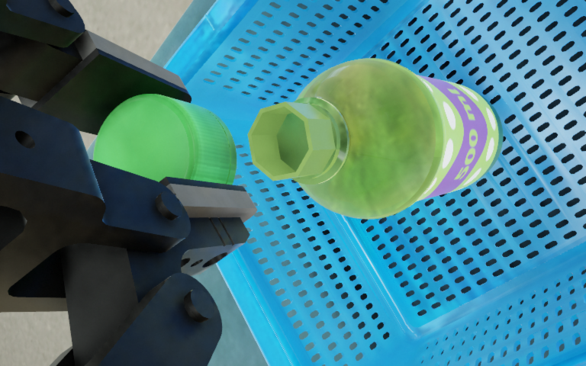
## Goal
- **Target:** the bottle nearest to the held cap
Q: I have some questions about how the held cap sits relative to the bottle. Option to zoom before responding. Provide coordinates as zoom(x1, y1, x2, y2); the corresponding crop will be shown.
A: zoom(90, 10, 380, 300)
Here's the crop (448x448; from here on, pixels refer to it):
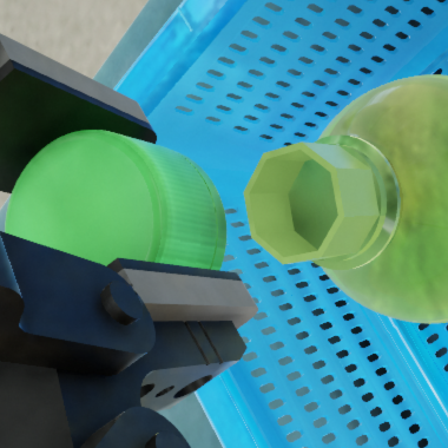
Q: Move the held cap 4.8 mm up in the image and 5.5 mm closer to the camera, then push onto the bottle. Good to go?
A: Not yet. Tilt the held cap's tail end 8° down in the image and 13° farther from the camera, pivoting on its leading end. Then make that move, and push it straight on.
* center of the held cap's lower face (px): [146, 237]
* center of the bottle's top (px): [291, 204]
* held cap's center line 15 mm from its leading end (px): [92, 227]
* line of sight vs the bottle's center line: 35°
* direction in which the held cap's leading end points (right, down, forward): [0.35, 0.06, 0.93]
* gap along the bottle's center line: 35.7 mm
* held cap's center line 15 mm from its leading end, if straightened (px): [76, 241]
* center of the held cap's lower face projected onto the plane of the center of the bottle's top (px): [271, 228]
